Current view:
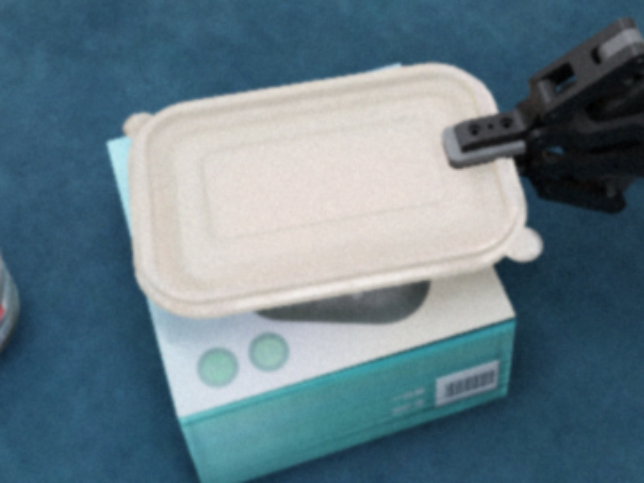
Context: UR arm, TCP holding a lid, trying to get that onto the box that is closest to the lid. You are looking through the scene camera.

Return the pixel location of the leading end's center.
(323, 184)
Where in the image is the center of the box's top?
(301, 225)
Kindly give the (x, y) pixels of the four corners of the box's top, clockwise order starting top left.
(102, 141), (401, 61), (517, 315), (179, 424)
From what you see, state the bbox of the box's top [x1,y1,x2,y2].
[102, 61, 517, 424]
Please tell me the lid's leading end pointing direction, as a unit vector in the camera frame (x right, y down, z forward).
[0.02, 0.62, 0.78]
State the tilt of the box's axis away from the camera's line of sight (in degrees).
32°
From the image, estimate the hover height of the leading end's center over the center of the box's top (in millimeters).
29.1 mm
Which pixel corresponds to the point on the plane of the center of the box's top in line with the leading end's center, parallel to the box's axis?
(325, 215)
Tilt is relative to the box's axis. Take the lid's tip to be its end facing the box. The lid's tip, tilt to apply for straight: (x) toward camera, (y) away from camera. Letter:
y
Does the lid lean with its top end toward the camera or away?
away
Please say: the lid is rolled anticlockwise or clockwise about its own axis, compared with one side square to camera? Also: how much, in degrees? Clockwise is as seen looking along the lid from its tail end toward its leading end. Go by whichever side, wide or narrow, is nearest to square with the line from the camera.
anticlockwise, 3°
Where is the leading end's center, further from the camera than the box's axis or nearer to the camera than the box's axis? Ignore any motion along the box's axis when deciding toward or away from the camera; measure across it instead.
further
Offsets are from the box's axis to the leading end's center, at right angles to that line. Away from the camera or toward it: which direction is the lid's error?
Away from the camera.
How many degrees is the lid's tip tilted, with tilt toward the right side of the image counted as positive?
2°
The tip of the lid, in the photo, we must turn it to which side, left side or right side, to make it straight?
left
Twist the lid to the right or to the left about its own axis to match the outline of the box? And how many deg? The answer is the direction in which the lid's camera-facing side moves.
right, 9°
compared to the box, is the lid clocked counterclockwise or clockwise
clockwise
